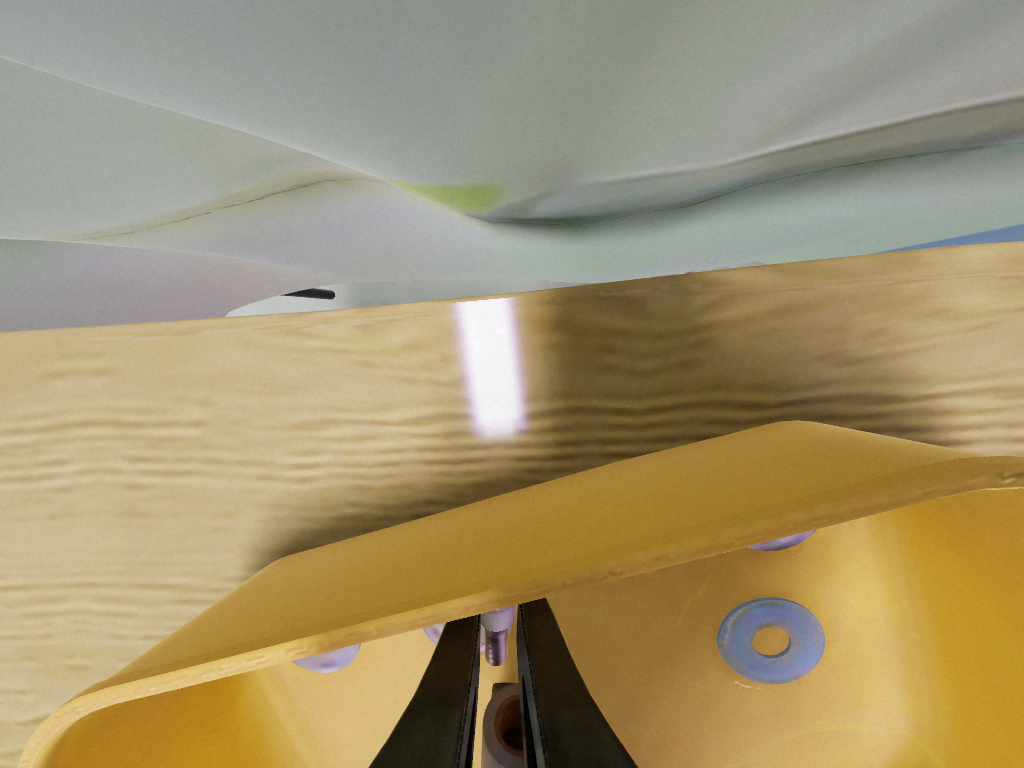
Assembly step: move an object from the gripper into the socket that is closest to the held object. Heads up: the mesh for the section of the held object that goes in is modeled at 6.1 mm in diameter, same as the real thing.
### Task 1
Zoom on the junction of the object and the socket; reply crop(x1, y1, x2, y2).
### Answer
crop(380, 538, 610, 768)
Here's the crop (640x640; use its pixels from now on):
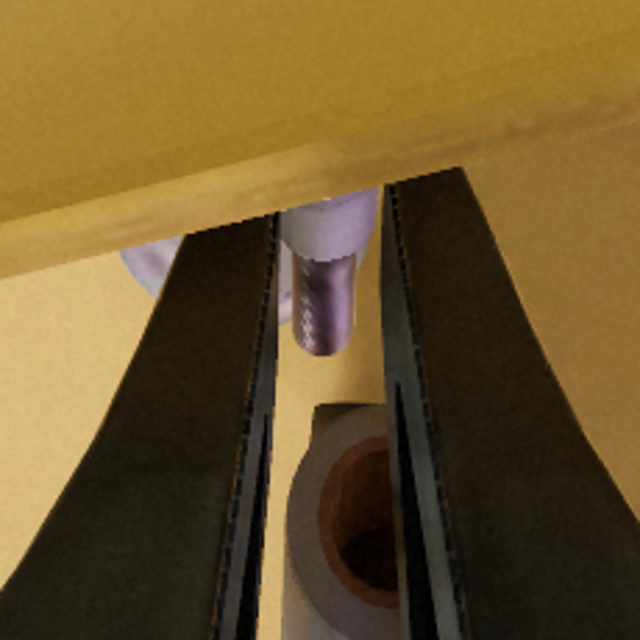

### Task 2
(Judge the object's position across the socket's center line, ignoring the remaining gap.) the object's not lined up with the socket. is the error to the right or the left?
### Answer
to the left

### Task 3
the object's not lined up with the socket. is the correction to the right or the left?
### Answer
to the right

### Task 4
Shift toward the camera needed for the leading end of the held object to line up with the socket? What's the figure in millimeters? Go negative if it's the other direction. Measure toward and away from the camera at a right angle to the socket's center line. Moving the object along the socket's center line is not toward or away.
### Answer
8.5

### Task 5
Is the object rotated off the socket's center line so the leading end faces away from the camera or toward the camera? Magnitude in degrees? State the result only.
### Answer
0°

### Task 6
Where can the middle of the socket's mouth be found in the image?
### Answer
[389, 516]

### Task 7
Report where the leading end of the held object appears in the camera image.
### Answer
[323, 327]

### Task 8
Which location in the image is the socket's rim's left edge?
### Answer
[330, 509]

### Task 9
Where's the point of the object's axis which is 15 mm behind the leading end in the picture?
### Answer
[324, 220]

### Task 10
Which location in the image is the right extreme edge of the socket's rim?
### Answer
[448, 523]

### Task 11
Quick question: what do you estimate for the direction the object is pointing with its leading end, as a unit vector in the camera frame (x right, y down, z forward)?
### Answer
[-0.03, 0.93, 0.38]

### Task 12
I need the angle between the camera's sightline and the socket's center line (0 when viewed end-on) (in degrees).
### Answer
26°

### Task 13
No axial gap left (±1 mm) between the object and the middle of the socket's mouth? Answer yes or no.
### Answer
No

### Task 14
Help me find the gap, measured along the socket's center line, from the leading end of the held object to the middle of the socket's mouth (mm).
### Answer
12.3 mm

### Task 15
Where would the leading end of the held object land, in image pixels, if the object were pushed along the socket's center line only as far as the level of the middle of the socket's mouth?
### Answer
[318, 407]

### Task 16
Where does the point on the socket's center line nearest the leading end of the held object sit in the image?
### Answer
[397, 435]
